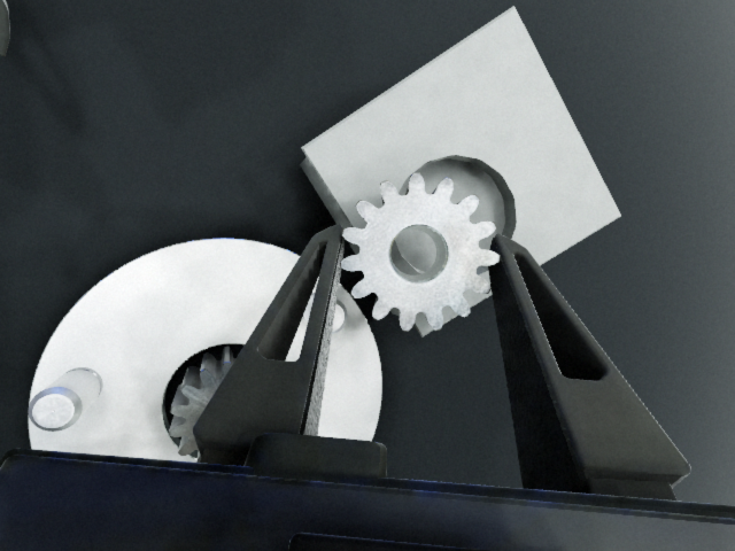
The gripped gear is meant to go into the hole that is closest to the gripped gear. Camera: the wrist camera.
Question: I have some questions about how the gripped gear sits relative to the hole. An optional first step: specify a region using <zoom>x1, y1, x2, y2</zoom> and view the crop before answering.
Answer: <zoom>200, 50, 610, 460</zoom>
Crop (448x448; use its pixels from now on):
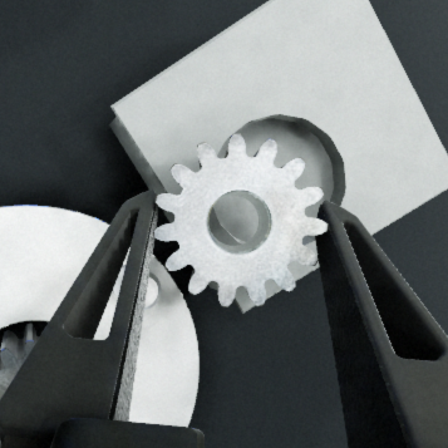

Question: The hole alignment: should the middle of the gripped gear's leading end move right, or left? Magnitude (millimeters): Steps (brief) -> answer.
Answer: Leading end at [233, 220], hole at [277, 185]
Gap along the axis ≈ 16.8 mm
Pushed straight in, it lands at [226, 214]
Its miss has a component of 50.5 px left
Scale that way ≈ 2.98 px/mm
Offset = 50.5 / 2.98 = 16.9 mm
=> 16.9 mm right

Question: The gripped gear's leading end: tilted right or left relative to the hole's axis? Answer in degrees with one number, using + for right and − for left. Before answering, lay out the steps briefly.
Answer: Leading end at [233, 220]
20 mm back along its center line: [238, 221]
If it were straight, that would be at [244, 230]
The difference has a component of 6.2 px left
At about 3.94 px/mm, that's 6.2 / 3.94 = 1.6 mm
Its back end leans asin(1.6 / 20) = 5° that way, so its leading end points right
=> 5

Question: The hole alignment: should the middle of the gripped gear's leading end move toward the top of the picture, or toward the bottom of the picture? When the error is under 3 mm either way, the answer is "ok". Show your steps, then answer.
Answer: Leading end at [233, 220], hole at [277, 185]
Gap along the axis ≈ 16.8 mm
Pushed straight in, it lands at [226, 214]
Its miss has a component of 29.2 px toward the bottom of the picture
Scale that way ≈ 3.01 px/mm
Offset = 29.2 / 3.01 = 9.7 mm
=> up

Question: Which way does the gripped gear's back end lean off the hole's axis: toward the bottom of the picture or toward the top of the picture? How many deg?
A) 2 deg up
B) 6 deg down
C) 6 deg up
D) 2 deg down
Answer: C

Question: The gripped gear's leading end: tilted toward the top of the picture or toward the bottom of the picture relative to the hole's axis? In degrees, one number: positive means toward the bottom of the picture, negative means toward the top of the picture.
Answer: 6

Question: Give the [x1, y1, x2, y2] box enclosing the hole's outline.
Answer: [209, 114, 345, 252]

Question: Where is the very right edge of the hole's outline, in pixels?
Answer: [346, 185]

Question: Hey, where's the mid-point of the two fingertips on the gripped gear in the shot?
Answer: [237, 205]

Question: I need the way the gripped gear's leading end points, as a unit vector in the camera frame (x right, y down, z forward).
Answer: [0.06, -0.07, 1.00]

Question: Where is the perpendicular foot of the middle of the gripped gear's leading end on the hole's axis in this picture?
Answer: [291, 187]
